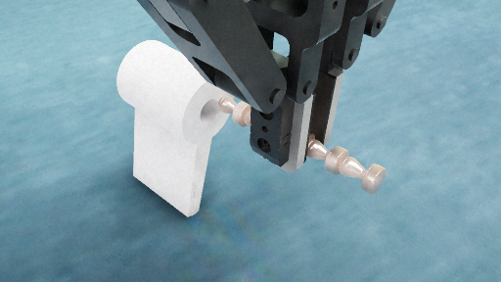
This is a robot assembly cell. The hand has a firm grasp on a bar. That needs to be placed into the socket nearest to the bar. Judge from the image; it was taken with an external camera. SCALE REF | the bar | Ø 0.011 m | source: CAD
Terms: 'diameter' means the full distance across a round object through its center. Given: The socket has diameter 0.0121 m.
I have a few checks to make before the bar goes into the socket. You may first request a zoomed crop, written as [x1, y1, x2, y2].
[190, 60, 290, 160]
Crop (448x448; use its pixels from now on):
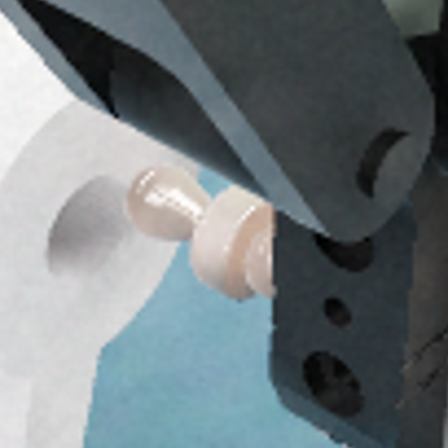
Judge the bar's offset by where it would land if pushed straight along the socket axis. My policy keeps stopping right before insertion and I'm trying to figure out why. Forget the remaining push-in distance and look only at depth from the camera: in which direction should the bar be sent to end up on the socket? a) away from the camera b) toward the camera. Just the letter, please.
b
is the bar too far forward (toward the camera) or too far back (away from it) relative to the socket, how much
too far back, 3.1 mm
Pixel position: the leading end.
(142, 191)
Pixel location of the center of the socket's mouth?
(88, 229)
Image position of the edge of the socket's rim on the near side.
(58, 213)
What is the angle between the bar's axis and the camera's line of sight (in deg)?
54
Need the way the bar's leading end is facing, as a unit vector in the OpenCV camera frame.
[-0.76, -0.41, 0.51]
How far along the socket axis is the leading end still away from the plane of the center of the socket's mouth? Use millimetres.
1.2 mm
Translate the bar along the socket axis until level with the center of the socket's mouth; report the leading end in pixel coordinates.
(133, 186)
